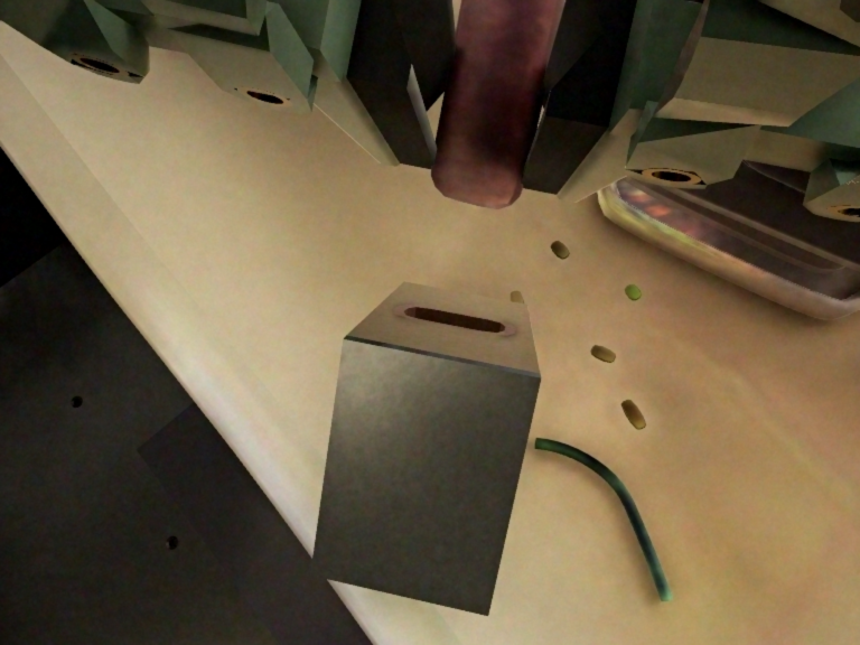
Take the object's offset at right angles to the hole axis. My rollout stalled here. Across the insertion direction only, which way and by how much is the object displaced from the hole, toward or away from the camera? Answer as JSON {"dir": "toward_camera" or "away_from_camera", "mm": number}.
{"dir": "toward_camera", "mm": 2.6}
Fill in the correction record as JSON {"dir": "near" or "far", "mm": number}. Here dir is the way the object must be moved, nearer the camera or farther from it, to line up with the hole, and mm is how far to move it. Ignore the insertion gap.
{"dir": "far", "mm": 2.6}
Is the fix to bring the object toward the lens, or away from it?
Away from the lens, 2.6 mm.
